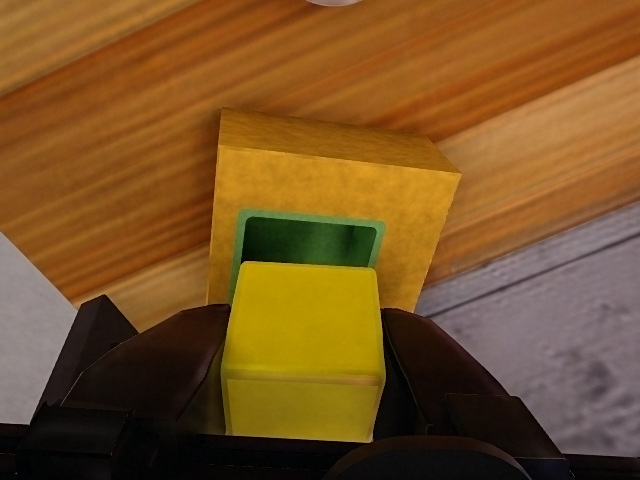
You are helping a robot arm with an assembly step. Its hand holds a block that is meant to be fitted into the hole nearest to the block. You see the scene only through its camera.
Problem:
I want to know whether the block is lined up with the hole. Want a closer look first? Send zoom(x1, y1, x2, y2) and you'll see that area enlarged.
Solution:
zoom(90, 120, 450, 480)
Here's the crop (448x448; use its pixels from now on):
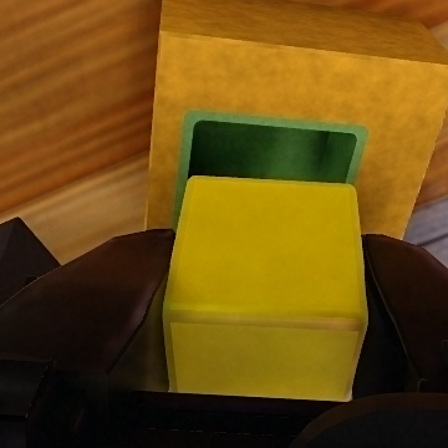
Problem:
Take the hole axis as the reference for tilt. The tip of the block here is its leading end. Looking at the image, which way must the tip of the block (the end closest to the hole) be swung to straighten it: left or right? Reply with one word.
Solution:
left
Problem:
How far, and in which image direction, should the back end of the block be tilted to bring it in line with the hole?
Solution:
10° to the right
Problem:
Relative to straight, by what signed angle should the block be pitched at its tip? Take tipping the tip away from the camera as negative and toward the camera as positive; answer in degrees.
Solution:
-7°
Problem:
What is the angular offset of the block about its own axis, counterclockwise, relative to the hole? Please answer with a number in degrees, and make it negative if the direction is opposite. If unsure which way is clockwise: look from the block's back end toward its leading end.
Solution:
7
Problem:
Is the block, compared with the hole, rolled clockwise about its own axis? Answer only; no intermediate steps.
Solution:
No
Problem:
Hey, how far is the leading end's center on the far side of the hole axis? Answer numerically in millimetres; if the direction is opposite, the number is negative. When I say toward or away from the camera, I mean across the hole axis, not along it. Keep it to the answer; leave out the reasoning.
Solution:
2
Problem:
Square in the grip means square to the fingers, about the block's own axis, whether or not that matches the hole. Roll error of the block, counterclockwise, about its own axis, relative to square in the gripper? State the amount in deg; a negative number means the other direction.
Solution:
1
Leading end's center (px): (269, 230)
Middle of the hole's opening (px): (265, 193)
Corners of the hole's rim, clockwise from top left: (194, 119), (358, 133), (325, 254), (179, 248)
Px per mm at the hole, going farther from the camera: 3.9
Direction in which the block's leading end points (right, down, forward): [0.02, -0.64, 0.77]
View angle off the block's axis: 47°
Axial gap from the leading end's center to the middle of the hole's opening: 9 mm
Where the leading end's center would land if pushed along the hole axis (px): (264, 201)
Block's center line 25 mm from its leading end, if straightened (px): (287, 330)
